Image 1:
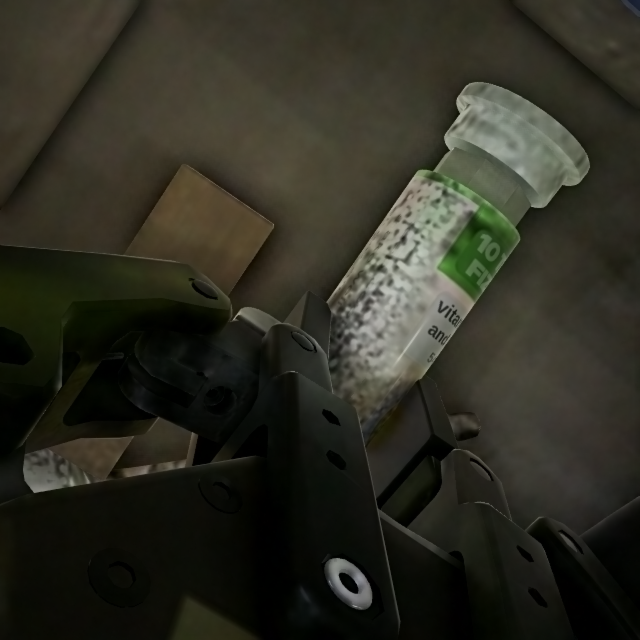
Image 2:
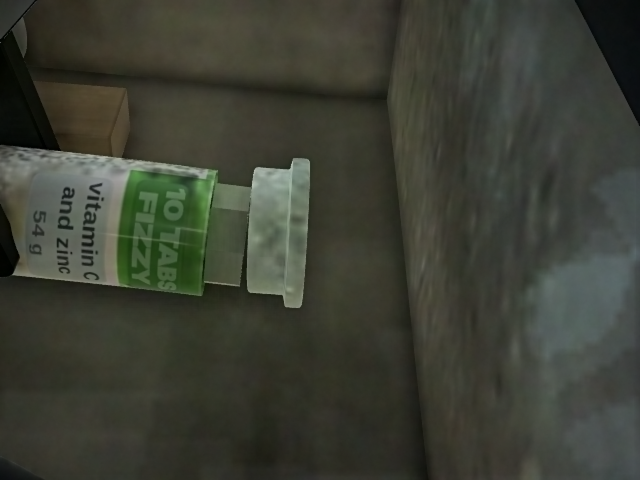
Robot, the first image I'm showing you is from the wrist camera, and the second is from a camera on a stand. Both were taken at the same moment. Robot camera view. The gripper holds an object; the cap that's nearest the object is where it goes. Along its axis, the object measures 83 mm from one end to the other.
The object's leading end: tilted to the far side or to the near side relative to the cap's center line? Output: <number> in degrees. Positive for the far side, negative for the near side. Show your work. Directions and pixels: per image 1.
Leading end at (487, 178)
50 mm back along its center line: (364, 350)
If it were straight, that would be at (361, 347)
The difference has a component of 2.1 px to the near side
At about 0.5 px/mm, that's 2.1 / 0.5 = 4.2 mm
Its tail end leans asin(4.2 / 50) = 5° that way, so its leading end points to the far side
Final answer: 5
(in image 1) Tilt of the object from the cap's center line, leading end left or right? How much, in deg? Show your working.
Leading end at (487, 178)
50 mm back along its center line: (364, 350)
If it were straight, that would be at (361, 347)
The difference has a component of 3.7 px right
At about 4.14 px/mm, that's 3.7 / 4.14 = 0.9 mm
Its tail end leans asin(0.9 / 50) = 1° that way, so its leading end points left
Final answer: left, 1 deg
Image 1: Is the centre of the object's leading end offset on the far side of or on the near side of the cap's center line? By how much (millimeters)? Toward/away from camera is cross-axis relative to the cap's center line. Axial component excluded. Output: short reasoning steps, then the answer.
Image 1: leading end at (487, 178), cap at (493, 172)
Image 2: leading end at (245, 238), cap at (252, 230)
Let g be the gap along the axis, d the offset away from image 1's camera, and s the offset to the right in image 1
s ≈ -0.2 mm
In image 1 it looks 2.0 mm out along the axis: 0.98 g + 0.2 d = 2.0
In image 2 it looks 1.9 mm across the axis (down is positive): 0.87 d + 0.49 s = 1.9
Solving: g = 1.6 mm, d = 2.3 mm
Final answer: far side, 2.3 mm
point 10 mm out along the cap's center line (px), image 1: (467, 207)
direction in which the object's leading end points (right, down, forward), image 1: [0.58, -0.81, -0.04]
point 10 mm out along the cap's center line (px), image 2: (208, 227)
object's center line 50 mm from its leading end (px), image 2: (23, 211)
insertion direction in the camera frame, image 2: [1.00, 0.05, 0.04]
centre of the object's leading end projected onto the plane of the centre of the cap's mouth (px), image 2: (252, 238)
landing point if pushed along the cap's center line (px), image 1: (491, 173)
